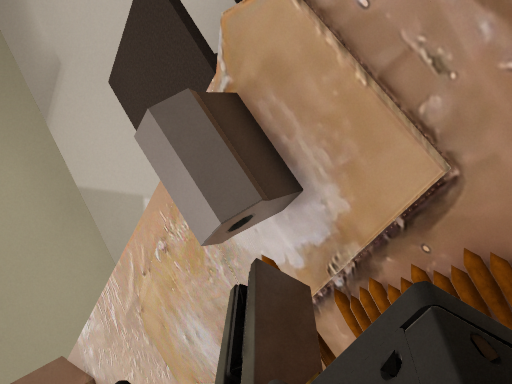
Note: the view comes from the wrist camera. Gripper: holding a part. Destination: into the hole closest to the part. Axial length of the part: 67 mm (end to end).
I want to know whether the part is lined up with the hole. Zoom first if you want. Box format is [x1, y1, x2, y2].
[190, 210, 290, 310]
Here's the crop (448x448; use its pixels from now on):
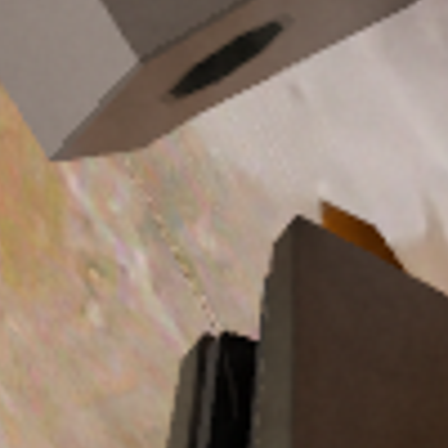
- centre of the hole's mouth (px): (227, 59)
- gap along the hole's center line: 14.8 mm
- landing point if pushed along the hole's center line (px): (233, 64)
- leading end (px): (319, 198)
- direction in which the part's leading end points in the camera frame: [-0.53, -0.79, 0.32]
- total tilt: 5 degrees
